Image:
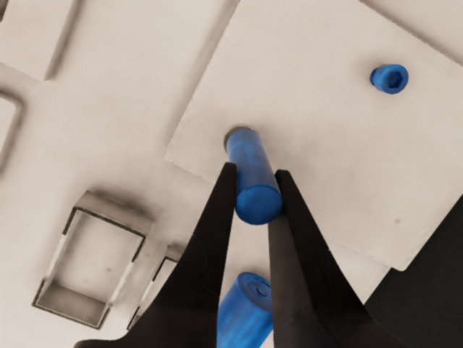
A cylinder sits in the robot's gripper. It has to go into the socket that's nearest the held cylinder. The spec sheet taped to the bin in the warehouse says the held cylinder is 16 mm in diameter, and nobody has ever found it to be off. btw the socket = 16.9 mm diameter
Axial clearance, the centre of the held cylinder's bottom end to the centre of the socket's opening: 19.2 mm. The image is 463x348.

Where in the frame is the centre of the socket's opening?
(241, 143)

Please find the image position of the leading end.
(244, 144)

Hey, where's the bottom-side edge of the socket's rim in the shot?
(241, 160)

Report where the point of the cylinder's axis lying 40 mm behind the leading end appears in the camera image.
(255, 192)

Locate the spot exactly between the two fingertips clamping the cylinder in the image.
(250, 172)

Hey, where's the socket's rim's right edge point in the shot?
(258, 143)

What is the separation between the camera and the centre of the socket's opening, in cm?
18.6 cm

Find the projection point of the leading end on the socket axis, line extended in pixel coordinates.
(244, 153)

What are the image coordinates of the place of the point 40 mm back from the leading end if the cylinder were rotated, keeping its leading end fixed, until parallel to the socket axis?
(255, 174)

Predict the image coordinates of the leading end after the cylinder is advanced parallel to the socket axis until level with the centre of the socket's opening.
(241, 134)

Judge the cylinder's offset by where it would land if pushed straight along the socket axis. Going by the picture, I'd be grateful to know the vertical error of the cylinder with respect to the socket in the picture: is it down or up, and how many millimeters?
Up, 4.2 mm

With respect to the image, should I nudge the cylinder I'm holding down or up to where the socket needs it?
down

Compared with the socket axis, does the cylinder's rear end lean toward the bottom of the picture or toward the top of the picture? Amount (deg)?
down, 10°

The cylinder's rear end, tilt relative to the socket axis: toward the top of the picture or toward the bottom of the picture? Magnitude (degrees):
down, 10°
